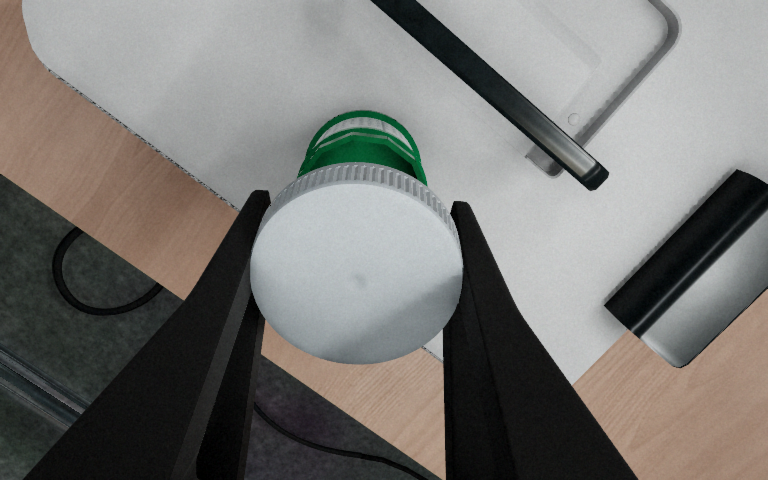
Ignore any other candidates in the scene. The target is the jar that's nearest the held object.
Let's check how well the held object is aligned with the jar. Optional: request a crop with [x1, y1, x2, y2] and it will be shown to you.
[160, 0, 570, 410]
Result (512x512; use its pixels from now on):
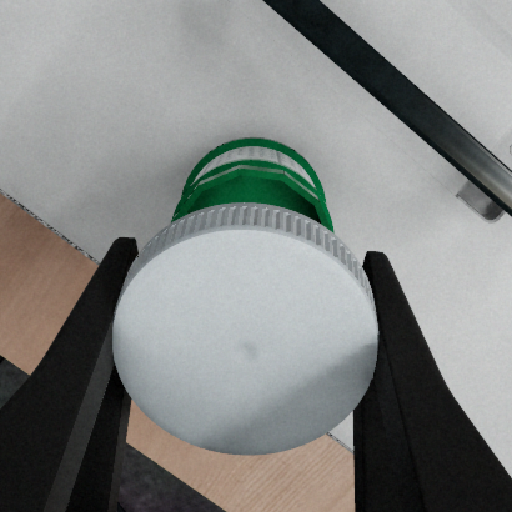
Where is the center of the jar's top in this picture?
x=251, y=253
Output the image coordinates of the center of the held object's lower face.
x=247, y=321
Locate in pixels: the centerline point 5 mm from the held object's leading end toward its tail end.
x=246, y=337
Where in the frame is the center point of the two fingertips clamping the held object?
x=251, y=262
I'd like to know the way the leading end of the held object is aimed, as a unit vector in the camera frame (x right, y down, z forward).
[0.01, -0.48, 0.88]
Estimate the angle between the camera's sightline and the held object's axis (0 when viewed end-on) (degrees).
30 degrees
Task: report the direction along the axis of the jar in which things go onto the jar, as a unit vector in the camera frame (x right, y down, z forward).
[-0.02, -0.29, 0.96]
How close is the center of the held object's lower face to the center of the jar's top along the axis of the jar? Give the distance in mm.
Unclear when looking along the axis: probably 32 to 49 mm. A side view would help.
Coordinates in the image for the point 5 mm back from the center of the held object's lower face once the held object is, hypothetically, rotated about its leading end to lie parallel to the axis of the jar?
x=247, y=331
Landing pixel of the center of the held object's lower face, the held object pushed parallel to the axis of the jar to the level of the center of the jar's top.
x=250, y=263
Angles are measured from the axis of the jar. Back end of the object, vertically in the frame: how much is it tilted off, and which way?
12°, down
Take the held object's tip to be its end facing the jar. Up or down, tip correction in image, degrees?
Down 12°
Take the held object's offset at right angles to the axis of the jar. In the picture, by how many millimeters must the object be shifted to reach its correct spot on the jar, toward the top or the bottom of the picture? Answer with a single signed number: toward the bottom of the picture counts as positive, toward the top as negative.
-2.2 mm
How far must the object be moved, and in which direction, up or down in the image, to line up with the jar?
2.2 mm up
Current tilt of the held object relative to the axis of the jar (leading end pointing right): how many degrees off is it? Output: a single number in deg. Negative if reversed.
2
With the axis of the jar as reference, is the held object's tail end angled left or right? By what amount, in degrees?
left, 2 degrees
